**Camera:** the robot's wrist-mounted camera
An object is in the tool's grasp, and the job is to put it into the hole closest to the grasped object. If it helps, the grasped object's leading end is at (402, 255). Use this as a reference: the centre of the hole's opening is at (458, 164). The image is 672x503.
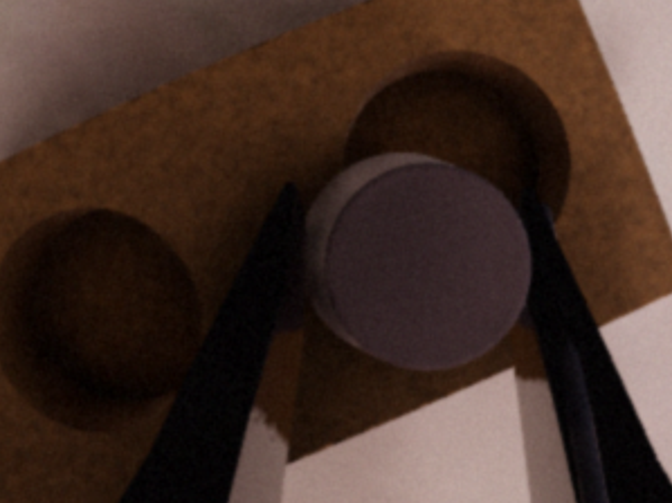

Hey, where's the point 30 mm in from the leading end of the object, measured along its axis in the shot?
(424, 265)

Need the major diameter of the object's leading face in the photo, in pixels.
205 px

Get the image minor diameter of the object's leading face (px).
203 px

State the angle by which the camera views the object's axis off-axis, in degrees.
5.1 degrees

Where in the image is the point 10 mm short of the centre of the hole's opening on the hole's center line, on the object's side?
(469, 162)

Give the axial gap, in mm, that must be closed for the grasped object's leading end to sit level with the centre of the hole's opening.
Can't tell exactly when looking along the axis: roughly 0 to 11 mm. A look from the side would settle it.

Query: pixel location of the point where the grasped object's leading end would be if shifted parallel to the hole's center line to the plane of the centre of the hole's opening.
(401, 255)

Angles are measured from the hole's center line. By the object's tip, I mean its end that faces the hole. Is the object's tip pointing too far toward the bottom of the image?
Yes

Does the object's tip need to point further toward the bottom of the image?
No

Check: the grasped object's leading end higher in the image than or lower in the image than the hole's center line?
lower

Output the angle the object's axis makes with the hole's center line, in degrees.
2.1 degrees
